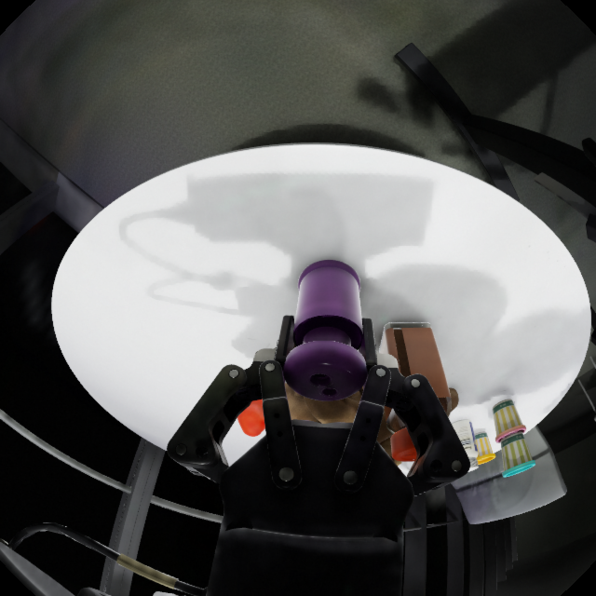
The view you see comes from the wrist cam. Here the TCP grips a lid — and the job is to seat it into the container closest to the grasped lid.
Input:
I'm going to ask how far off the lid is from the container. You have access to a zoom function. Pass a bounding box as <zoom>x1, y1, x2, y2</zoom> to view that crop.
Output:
<zoom>270, 290, 390, 410</zoom>
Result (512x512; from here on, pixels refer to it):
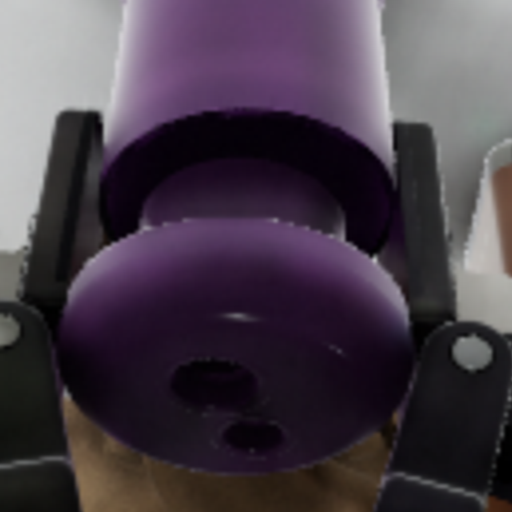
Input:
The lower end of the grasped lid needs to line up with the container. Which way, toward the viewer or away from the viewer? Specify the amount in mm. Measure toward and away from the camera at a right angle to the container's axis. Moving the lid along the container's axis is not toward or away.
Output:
Toward, 1.9 mm
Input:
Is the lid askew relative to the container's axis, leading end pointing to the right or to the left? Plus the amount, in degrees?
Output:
Right, 1.2 degrees
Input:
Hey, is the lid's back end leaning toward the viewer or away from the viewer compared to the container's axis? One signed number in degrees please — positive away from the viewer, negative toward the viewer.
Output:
-1.9
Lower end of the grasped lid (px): [242, 229]
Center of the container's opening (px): [247, 215]
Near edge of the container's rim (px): [250, 115]
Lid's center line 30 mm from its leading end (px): [231, 407]
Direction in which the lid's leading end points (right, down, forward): [0.12, -0.63, 0.77]
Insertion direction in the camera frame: [0.10, -0.66, 0.75]
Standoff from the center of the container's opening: 1.1 mm
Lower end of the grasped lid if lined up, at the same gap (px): [247, 221]
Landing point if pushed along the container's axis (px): [243, 223]
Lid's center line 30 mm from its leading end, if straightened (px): [235, 412]
